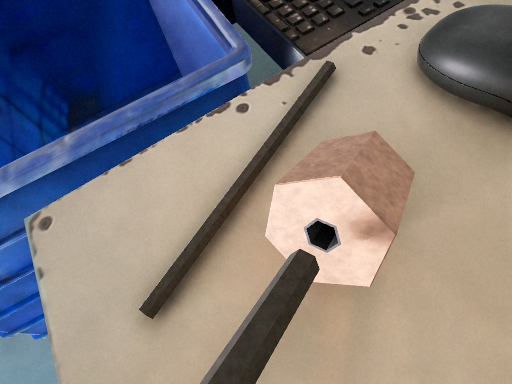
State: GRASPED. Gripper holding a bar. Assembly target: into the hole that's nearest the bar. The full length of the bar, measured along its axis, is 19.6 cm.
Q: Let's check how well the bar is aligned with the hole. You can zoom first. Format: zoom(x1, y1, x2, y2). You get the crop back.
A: zoom(230, 180, 420, 370)
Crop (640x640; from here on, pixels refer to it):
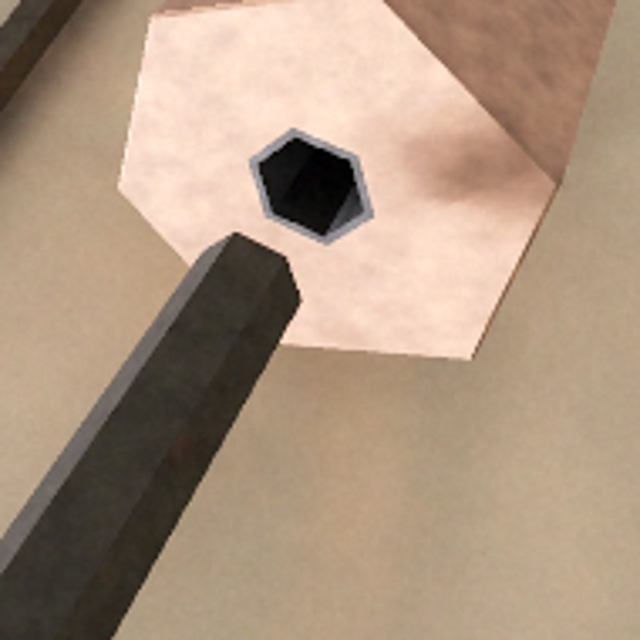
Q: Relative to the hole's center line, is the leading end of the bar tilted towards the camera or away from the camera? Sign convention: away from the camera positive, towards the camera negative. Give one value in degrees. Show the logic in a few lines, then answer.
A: If it were straight, the bar would be seen about 45° from end-on
It's seen about 49° from end-on
Its rear end leans 49 - 45 = 4° away from the camera, so its leading end points towards the camera
Final answer: -4
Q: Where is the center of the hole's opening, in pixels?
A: [309, 187]
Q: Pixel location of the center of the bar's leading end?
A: [251, 275]
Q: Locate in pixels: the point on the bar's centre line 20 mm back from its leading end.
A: [148, 438]
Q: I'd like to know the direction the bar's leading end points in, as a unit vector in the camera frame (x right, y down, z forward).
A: [0.52, -0.49, 0.70]
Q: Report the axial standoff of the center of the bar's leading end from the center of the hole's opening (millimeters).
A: 15.3
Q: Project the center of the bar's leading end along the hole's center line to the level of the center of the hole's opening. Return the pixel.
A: [308, 187]
